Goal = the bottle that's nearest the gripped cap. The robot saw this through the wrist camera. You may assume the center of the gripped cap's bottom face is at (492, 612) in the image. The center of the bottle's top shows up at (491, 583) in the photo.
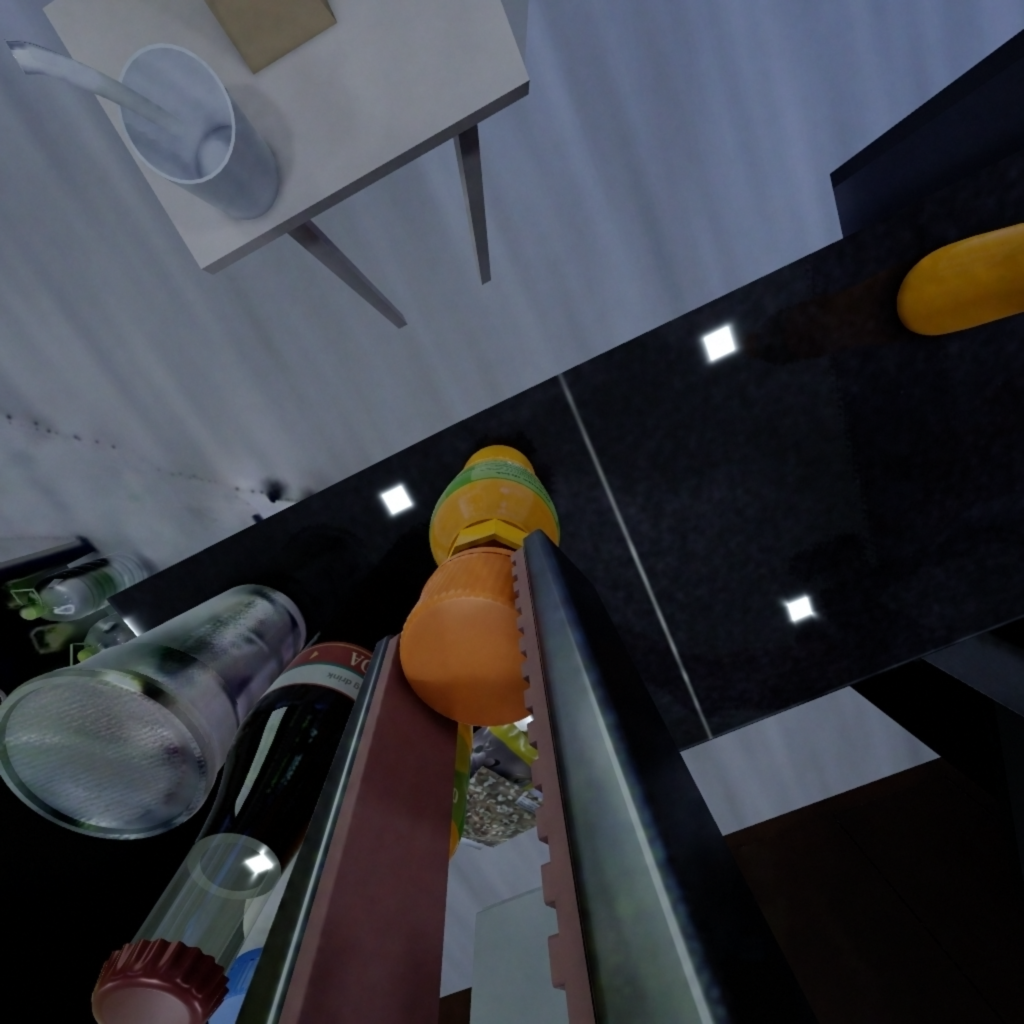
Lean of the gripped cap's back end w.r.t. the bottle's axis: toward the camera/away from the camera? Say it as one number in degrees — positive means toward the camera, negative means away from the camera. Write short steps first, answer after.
If it were straight, the gripped cap would be seen about 30° from end-on
It's seen about 34° from end-on
Its back end leans 34 - 30 = 4° away from the camera, so its leading end points toward the camera
Final answer: -4

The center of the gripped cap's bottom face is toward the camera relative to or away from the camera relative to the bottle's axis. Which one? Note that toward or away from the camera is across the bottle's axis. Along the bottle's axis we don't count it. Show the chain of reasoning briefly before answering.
Leading end at (492, 612), bottle at (491, 583)
Gap along the axis ≈ 11.3 mm
Pushed straight on, it lands at (493, 590)
Its miss has a component of 6.4 px away from the camera
Scale that way ≈ 3.6 px/mm
Offset = 6.4 / 3.6 = 1.8 mm
Final answer: Away

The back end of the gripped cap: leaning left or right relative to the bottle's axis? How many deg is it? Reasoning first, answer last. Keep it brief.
Leading end at (492, 612)
10 mm back along its center line: (483, 640)
If it were straight, that would be at (491, 638)
The difference has a component of 7.2 px left
At about 5.01 px/mm, that's 7.2 / 5.01 = 1.4 mm
Its back end leans asin(1.4 / 10) = 8° that way, so its leading end points right
Final answer: 8° left
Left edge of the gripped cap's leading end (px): (424, 603)
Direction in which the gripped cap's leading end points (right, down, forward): [0.12, -0.29, 0.95]
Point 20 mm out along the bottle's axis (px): (488, 627)
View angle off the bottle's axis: 25°
